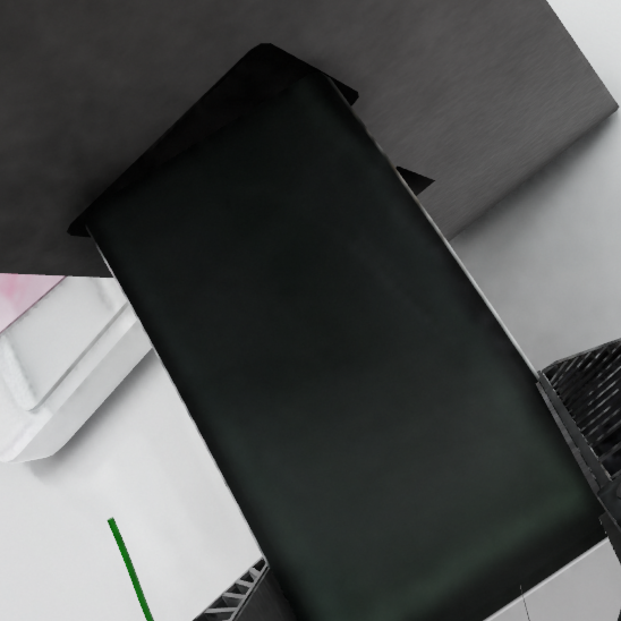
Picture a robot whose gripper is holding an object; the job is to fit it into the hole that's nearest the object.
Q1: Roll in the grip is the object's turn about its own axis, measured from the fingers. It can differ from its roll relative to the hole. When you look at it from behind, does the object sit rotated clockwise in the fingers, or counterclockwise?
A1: clockwise

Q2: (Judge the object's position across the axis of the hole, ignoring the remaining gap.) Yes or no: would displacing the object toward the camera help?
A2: Yes

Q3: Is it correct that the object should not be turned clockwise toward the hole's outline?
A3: Yes

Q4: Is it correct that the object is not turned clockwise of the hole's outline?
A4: No

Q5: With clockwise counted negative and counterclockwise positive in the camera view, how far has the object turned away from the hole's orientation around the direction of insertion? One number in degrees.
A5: -21°
